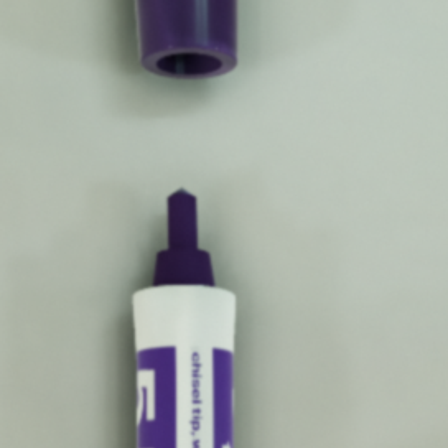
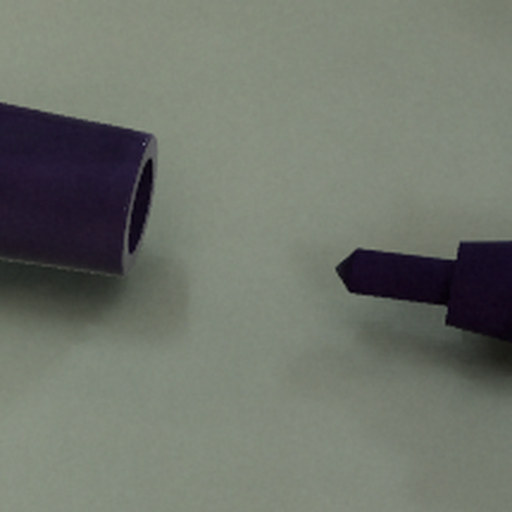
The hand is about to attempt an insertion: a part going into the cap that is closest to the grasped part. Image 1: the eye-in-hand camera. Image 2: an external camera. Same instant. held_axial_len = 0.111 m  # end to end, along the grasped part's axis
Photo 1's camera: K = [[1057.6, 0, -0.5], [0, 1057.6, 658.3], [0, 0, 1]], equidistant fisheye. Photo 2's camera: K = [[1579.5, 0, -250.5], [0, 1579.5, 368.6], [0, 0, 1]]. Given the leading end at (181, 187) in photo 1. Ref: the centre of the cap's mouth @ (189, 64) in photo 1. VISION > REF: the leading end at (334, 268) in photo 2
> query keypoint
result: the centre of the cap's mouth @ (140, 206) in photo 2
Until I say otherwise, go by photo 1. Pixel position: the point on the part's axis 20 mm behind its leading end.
(184, 300)

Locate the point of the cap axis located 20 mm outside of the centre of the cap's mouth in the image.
(192, 173)

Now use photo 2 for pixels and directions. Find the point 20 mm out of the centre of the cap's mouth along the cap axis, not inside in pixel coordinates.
(322, 238)

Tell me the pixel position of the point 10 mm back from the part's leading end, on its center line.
(432, 280)

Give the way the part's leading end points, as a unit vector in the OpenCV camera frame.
[-0.90, -0.16, 0.40]

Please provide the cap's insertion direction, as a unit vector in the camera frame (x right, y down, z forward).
[-0.91, -0.21, 0.36]

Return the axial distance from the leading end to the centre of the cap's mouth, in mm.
21.9 mm

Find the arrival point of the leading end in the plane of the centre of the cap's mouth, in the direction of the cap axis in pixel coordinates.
(135, 232)

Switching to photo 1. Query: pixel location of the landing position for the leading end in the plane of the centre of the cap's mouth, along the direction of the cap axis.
(178, 68)

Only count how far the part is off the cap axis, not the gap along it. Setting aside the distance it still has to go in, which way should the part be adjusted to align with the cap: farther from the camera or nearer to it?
Nearer

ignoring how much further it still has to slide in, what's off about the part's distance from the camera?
it's too far

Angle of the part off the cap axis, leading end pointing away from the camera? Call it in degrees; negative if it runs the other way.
3.8

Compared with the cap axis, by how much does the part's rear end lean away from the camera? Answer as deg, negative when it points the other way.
-3.8

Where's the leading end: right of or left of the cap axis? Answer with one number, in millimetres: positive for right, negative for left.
-1.8

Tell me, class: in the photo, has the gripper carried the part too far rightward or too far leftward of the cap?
It has carried it too far leftward.

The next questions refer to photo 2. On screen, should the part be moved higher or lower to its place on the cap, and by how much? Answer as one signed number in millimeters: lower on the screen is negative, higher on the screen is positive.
+3.0 mm
